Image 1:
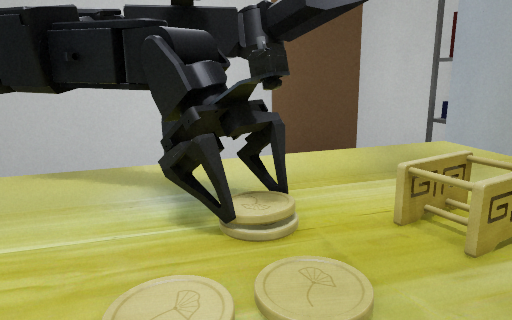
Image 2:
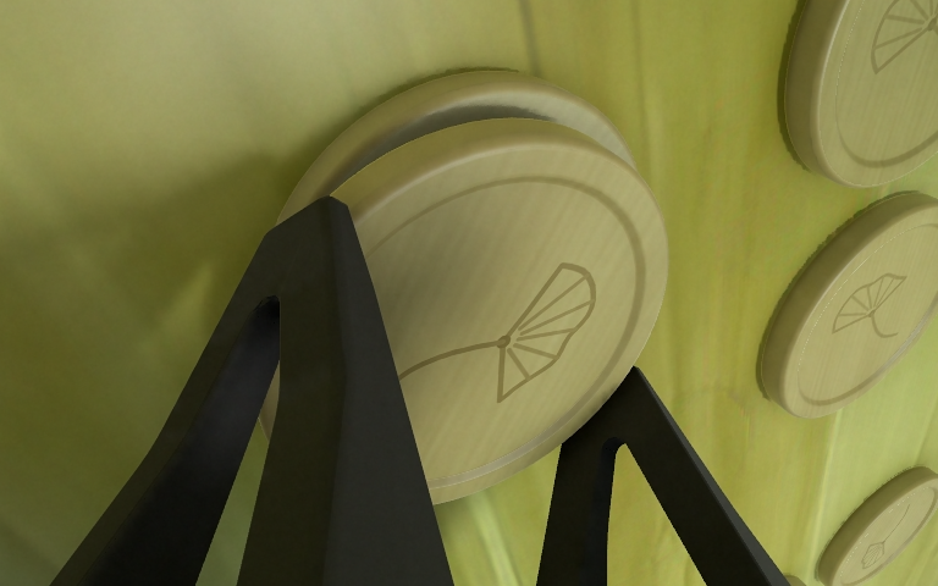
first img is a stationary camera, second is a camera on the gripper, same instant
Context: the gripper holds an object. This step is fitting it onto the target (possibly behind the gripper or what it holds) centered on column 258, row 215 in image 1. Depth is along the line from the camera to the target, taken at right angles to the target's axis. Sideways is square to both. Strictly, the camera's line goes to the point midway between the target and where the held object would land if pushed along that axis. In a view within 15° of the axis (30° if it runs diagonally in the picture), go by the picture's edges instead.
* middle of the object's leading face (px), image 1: (256, 210)
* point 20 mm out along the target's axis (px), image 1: (258, 196)
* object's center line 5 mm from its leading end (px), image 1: (256, 205)
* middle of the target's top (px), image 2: (480, 293)
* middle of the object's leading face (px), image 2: (463, 320)
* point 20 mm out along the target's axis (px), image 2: (540, 354)
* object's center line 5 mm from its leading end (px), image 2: (476, 336)
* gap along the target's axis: 3 mm
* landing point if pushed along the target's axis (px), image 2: (455, 310)
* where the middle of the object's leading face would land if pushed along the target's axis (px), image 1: (256, 213)
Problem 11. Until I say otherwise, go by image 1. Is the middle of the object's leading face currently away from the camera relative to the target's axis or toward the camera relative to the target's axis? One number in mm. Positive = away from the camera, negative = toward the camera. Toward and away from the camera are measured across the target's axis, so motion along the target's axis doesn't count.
+5
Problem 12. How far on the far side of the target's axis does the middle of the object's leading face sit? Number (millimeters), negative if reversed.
+5
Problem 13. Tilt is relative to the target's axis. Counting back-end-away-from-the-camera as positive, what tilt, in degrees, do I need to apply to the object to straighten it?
-2 degrees
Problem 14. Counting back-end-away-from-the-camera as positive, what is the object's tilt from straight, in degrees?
2 degrees
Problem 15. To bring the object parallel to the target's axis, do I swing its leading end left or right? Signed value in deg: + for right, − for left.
-2
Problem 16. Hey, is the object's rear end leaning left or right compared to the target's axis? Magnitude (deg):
left, 2°
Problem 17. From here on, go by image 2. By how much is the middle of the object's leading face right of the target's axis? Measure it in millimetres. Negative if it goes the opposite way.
-6
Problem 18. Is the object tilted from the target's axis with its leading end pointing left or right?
right
